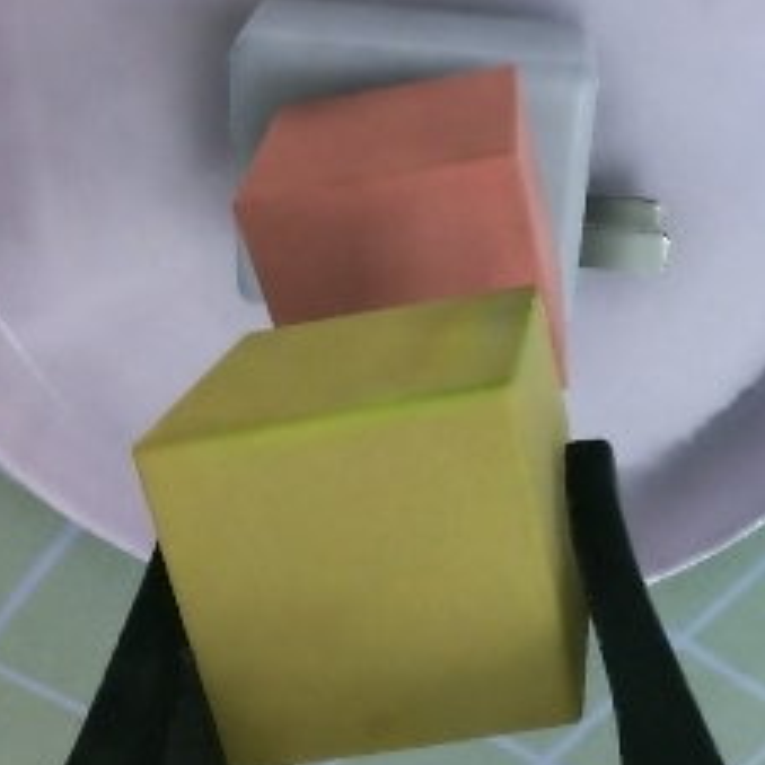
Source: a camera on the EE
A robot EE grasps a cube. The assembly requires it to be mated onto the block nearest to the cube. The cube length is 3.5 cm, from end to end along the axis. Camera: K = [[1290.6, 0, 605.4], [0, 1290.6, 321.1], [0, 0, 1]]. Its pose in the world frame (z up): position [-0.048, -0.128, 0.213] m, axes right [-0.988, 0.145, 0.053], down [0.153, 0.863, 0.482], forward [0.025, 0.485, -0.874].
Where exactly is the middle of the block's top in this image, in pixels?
(407, 302)
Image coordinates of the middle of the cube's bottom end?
(423, 446)
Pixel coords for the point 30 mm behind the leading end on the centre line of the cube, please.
(374, 565)
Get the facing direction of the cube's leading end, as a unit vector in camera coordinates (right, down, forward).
[0.02, -0.28, 0.96]
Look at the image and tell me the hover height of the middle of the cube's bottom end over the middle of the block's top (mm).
21.6 mm
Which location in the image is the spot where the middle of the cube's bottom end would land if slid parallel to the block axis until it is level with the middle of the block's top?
(435, 351)
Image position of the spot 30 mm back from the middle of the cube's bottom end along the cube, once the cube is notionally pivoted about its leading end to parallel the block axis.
(401, 625)
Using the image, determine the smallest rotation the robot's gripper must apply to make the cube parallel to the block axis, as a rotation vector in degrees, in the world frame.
[-13, -2, 0]
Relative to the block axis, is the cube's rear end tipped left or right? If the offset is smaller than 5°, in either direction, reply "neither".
Left
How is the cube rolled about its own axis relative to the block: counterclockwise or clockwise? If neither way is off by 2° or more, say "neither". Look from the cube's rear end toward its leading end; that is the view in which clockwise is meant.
neither
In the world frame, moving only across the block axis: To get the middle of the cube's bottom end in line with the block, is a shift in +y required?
No
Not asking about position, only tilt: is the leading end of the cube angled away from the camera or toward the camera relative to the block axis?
Away
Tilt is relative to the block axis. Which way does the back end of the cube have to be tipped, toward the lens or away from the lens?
Away from the lens
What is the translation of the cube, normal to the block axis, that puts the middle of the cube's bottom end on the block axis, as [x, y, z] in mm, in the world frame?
[2.0, -7.6, 0.0]
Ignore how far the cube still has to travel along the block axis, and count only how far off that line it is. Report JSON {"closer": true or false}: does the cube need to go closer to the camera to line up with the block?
{"closer": true}
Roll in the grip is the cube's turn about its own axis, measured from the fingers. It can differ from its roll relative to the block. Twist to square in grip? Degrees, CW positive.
+3°
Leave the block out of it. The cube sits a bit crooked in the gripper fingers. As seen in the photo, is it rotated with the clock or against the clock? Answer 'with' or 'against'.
against
